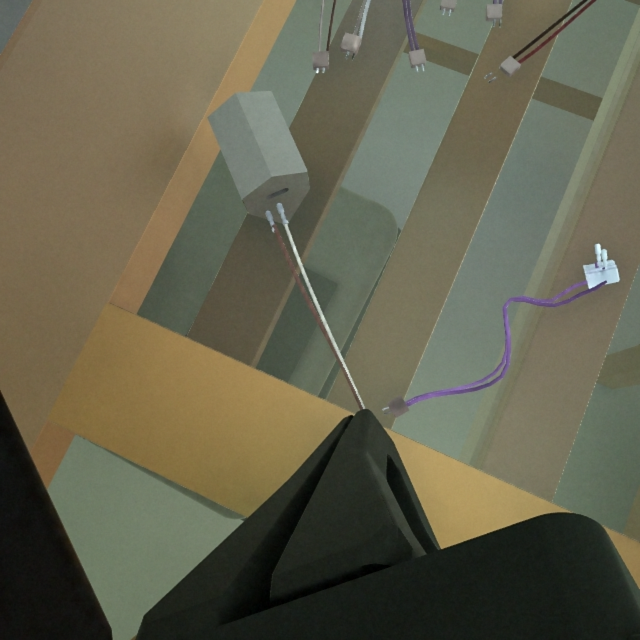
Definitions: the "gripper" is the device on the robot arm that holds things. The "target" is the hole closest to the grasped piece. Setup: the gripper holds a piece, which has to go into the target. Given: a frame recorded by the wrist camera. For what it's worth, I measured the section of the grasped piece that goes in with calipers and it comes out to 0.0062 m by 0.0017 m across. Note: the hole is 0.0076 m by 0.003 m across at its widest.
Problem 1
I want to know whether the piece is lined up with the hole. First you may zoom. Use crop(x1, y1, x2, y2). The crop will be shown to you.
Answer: crop(210, 160, 340, 290)
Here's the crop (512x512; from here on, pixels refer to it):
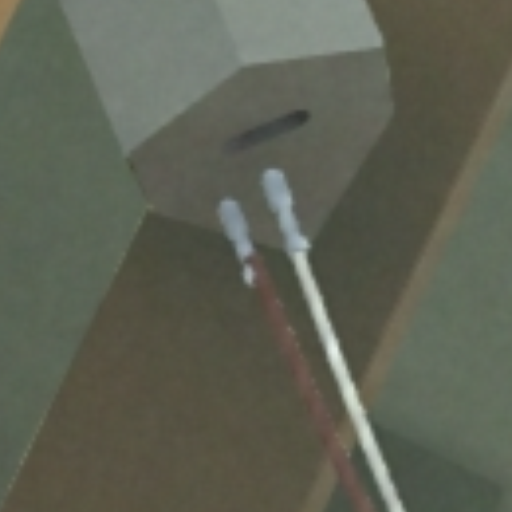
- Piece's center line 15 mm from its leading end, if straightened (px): (319, 354)
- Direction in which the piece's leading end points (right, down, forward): [-0.37, -0.88, 0.29]
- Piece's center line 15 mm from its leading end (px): (315, 348)

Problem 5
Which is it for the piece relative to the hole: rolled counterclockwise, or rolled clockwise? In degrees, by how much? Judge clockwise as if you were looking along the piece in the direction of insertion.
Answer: 31 degrees counterclockwise

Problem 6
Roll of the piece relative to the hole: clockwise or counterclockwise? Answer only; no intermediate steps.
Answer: Counterclockwise
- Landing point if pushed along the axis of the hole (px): (230, 147)

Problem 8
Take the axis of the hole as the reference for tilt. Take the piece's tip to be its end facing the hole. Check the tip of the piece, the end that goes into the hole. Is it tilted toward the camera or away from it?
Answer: Away from it

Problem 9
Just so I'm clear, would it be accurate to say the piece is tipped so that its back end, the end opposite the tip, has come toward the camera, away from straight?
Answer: Yes

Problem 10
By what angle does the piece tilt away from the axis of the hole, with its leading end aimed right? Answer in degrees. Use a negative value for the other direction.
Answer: 0
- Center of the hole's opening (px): (265, 132)
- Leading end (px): (246, 186)
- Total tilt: 6 degrees
